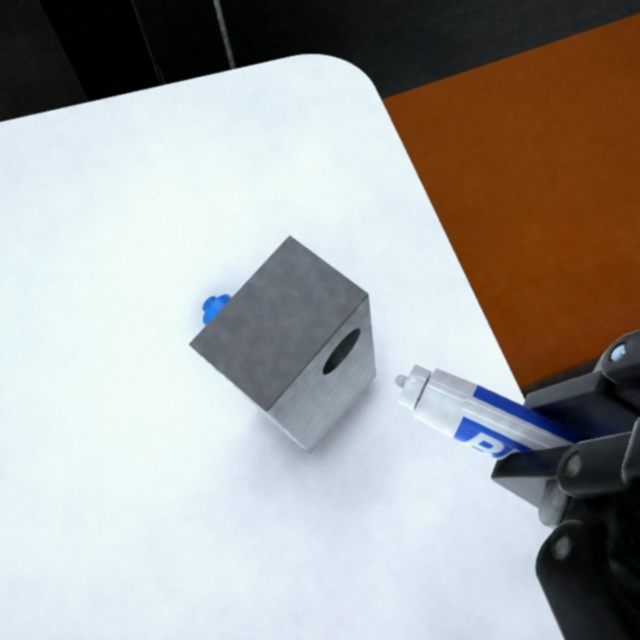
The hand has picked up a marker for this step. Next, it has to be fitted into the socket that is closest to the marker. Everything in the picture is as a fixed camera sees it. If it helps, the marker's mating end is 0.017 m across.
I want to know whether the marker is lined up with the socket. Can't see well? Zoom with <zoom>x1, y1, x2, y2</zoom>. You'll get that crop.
<zoom>190, 160, 570, 540</zoom>
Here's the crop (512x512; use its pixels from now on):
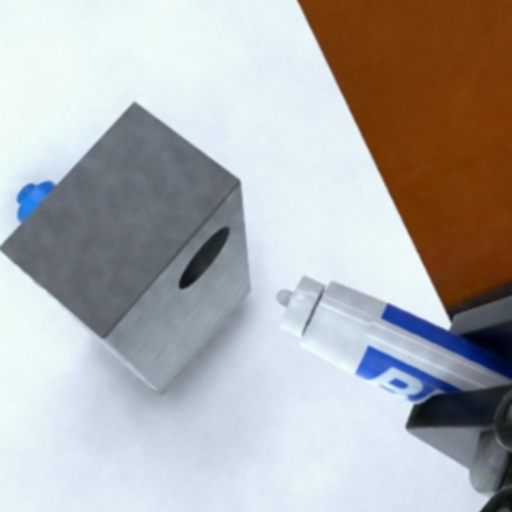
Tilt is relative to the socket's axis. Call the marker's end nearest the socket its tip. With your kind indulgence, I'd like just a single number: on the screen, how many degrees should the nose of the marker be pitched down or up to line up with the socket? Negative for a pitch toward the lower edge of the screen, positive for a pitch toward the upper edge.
+13°
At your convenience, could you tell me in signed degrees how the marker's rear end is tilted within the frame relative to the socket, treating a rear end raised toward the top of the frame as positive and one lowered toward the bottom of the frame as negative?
+13°
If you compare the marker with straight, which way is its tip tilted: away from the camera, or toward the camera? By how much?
Toward the camera, 2 degrees
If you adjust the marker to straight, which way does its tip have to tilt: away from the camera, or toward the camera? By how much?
Away from the camera, 2 degrees
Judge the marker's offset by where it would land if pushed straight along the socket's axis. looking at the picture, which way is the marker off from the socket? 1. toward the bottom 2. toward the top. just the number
2
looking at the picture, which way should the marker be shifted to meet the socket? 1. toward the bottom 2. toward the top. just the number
1
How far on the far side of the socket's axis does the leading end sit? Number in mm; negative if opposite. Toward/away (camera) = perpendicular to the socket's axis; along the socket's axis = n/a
-6.7
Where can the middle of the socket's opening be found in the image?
(204, 258)
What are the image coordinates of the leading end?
(277, 293)
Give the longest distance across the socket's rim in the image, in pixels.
79 px
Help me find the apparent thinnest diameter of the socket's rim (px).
18 px
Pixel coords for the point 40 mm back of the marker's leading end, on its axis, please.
(452, 376)
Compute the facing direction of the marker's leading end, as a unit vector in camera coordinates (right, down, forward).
[-0.88, -0.41, 0.26]
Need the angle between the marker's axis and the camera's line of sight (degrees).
84°
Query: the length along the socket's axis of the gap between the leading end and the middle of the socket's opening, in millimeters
19.6 mm
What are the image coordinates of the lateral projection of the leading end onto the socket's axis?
(269, 310)
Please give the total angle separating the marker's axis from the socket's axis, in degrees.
13°
